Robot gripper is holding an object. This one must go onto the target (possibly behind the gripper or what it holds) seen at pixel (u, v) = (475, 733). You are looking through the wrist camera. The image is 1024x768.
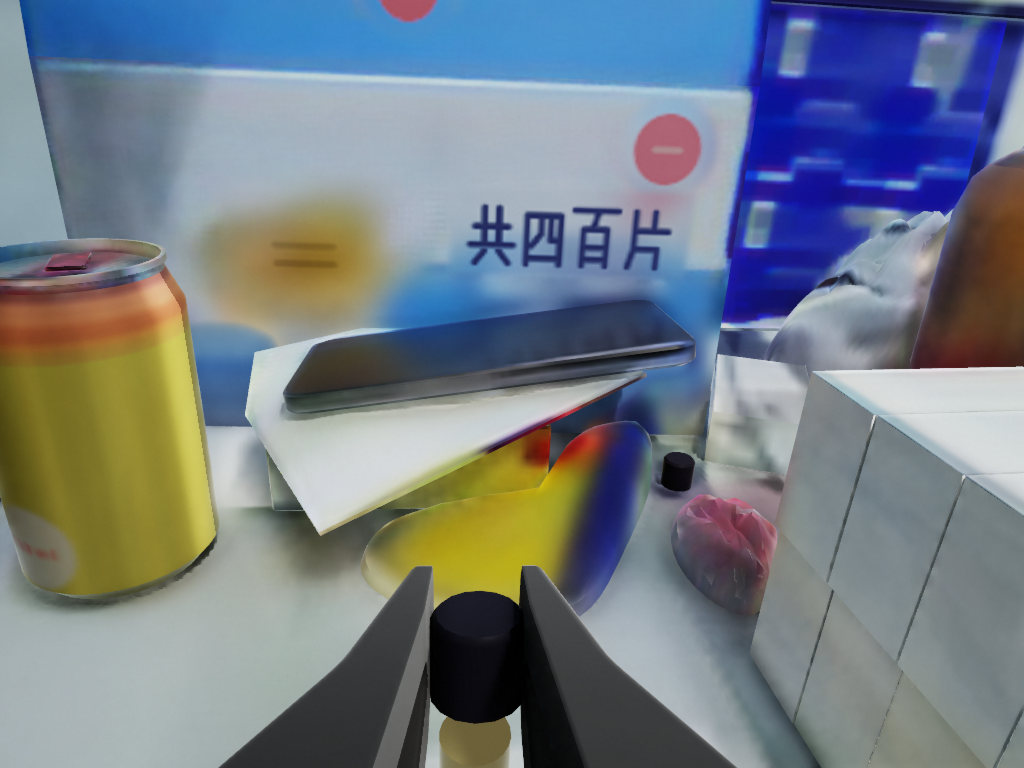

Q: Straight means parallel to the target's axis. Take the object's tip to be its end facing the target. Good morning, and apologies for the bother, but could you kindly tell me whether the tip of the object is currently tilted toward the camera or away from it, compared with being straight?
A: Toward
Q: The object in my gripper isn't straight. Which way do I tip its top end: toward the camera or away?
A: Toward the camera.
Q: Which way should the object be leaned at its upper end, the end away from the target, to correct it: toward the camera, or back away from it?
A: Toward the camera
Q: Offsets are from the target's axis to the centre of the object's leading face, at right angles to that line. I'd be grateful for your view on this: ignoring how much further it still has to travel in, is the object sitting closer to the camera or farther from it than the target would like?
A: farther
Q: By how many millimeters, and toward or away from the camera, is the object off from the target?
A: 2 mm away from the camera.
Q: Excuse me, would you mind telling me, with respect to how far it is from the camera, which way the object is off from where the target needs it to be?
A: Too far from the camera
